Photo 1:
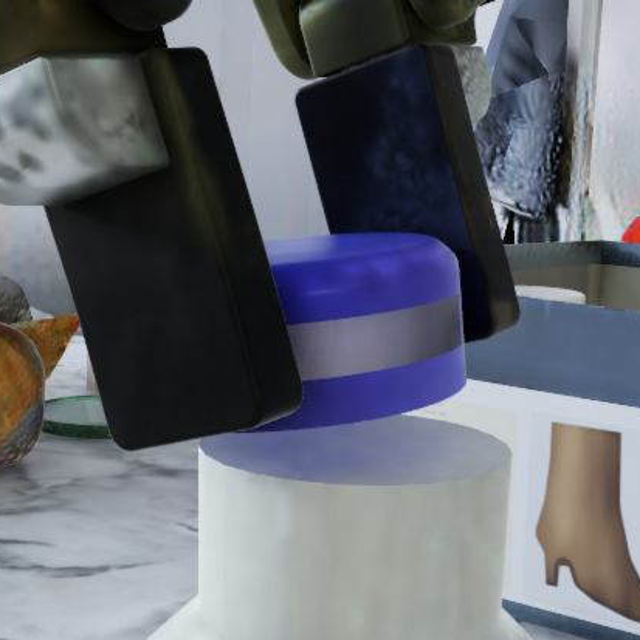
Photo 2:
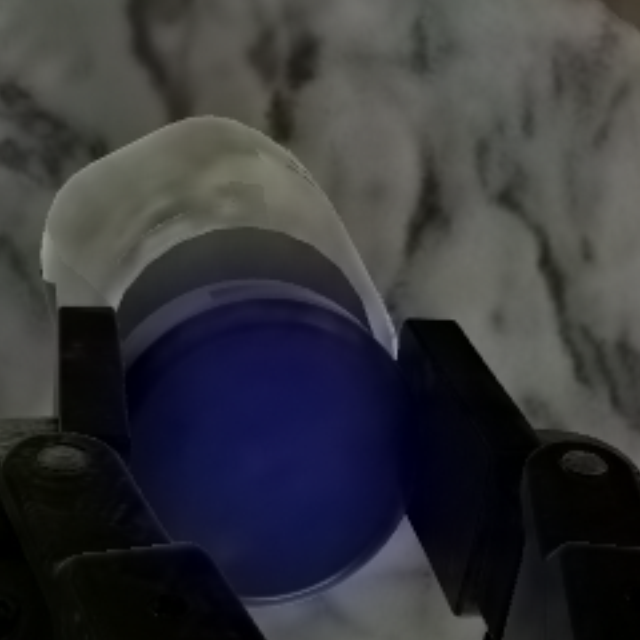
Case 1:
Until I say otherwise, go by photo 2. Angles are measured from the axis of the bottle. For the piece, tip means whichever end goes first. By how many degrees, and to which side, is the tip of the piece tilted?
5° to the left
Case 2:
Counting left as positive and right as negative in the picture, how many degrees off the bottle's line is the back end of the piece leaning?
-5°
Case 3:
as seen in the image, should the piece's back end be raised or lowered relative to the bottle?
it should be raised.
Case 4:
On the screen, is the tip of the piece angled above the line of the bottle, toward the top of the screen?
Yes
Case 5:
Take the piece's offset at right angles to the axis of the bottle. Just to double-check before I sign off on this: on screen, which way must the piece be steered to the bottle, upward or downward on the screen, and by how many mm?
Upward, 7.8 mm
